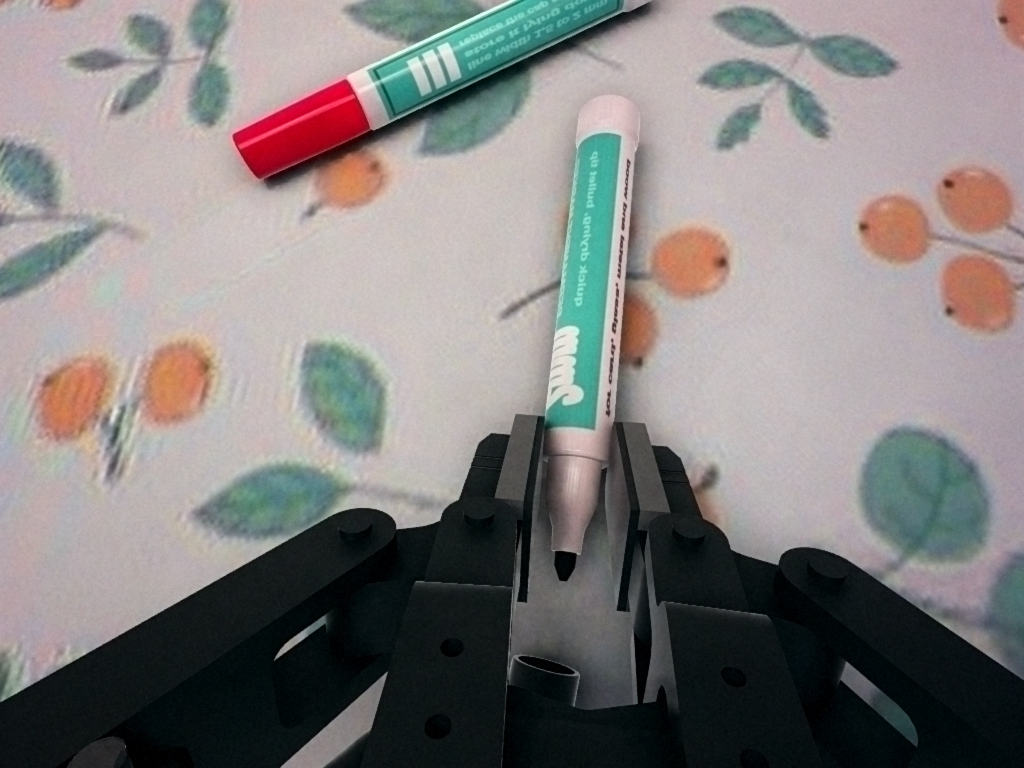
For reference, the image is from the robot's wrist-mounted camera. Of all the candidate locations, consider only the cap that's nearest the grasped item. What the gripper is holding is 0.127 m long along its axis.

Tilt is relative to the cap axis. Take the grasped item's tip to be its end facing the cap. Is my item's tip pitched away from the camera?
No.

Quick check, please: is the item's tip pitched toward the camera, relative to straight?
Yes

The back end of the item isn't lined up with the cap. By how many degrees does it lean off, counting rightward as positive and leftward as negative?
-6°

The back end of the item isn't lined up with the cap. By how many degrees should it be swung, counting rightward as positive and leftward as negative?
+6°

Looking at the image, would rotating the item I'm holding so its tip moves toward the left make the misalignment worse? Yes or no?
No

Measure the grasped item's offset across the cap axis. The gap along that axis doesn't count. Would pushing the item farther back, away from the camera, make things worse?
No

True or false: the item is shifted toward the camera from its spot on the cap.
True

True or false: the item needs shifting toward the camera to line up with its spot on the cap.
False
